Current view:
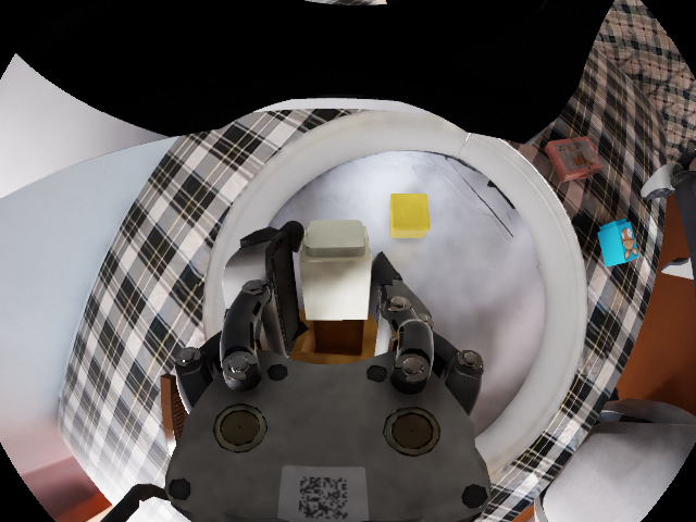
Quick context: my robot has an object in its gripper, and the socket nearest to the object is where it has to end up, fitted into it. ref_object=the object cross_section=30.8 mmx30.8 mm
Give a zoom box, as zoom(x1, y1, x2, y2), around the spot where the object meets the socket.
zoom(190, 220, 430, 460)
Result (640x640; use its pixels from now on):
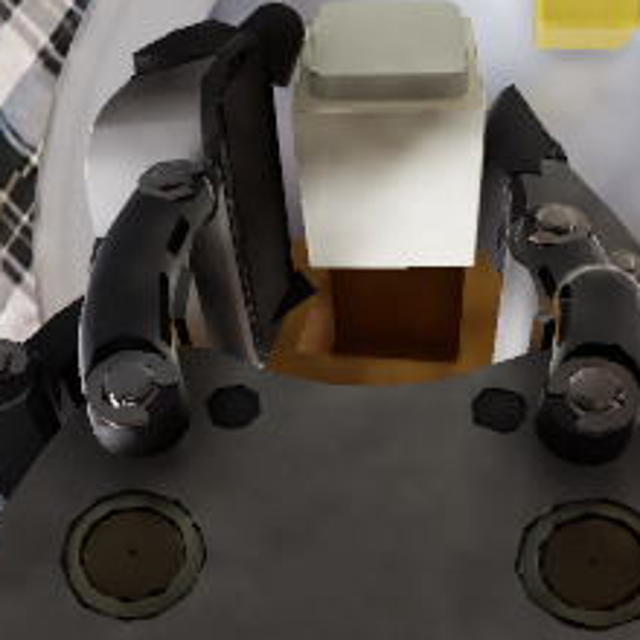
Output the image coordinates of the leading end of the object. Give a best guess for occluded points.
[392, 211]
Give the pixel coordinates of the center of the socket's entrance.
[386, 307]
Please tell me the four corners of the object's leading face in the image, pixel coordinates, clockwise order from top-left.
[322, 163], [462, 162], [474, 266], [310, 268]
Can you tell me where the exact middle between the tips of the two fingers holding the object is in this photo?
[391, 123]
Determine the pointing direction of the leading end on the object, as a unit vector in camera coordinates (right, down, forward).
[-0.01, 0.81, 0.58]
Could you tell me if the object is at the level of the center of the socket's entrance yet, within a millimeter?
no
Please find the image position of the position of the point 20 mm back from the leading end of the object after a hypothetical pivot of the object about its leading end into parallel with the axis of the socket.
[389, 122]
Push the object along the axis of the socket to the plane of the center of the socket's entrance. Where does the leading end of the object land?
[395, 308]
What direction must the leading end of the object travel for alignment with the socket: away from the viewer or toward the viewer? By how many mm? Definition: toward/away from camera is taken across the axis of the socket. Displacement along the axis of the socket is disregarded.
0.5 mm away
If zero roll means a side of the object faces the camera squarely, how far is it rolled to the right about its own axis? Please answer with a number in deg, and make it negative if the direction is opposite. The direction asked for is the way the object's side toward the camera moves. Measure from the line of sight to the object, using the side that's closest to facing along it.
-1
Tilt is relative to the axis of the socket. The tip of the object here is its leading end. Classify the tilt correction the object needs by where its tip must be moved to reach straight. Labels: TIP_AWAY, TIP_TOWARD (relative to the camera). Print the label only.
TIP_TOWARD
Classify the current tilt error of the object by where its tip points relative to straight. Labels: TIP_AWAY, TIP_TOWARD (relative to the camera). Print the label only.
TIP_AWAY
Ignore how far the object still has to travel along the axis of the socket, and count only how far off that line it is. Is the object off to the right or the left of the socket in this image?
The right
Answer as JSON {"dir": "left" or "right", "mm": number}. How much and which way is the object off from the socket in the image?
{"dir": "right", "mm": 2.1}
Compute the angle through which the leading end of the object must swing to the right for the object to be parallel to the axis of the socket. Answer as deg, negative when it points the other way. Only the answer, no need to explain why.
0
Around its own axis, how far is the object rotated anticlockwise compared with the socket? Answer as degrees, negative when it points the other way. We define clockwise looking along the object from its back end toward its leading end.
7
